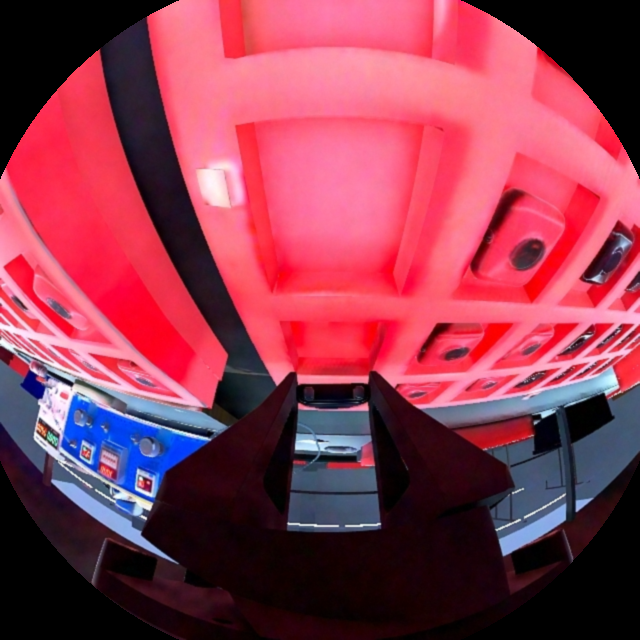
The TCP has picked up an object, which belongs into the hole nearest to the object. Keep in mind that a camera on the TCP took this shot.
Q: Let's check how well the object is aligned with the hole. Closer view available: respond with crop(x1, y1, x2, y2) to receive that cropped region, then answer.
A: crop(230, 280, 430, 480)
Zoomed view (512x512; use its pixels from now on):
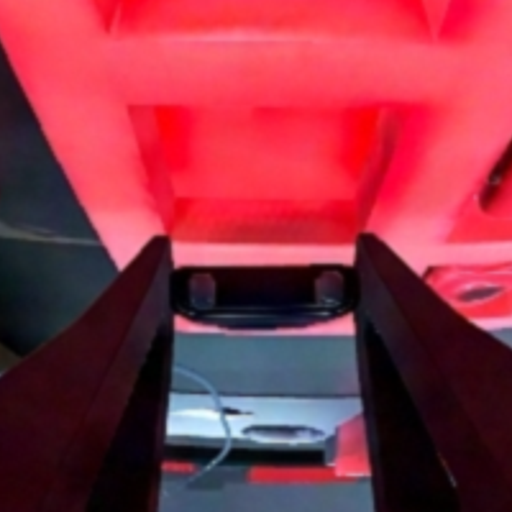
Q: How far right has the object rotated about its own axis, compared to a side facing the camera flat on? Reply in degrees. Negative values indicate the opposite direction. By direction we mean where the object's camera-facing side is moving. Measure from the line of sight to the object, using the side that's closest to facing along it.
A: 1
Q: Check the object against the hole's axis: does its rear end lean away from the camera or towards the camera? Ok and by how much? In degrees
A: 13° away
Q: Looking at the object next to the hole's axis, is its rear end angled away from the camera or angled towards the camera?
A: Away
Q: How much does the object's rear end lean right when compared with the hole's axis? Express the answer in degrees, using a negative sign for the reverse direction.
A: 2
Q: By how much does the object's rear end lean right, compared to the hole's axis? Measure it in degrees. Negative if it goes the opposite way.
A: 2
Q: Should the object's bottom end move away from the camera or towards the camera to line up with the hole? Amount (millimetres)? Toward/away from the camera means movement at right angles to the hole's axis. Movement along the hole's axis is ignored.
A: 4.6 mm towards
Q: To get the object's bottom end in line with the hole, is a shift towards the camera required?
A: Yes
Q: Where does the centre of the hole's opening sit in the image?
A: (265, 188)
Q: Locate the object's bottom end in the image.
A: (262, 277)
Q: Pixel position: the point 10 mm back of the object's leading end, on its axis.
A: (263, 326)
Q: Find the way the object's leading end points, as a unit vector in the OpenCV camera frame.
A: [0.00, -0.92, 0.38]
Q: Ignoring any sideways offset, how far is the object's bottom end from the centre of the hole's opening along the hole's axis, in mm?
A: 17.7 mm
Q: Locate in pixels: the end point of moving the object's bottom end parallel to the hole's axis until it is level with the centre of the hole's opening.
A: (264, 198)
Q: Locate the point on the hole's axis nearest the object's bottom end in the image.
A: (263, 269)
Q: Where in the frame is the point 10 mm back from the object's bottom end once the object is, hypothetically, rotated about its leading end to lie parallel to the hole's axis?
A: (261, 325)
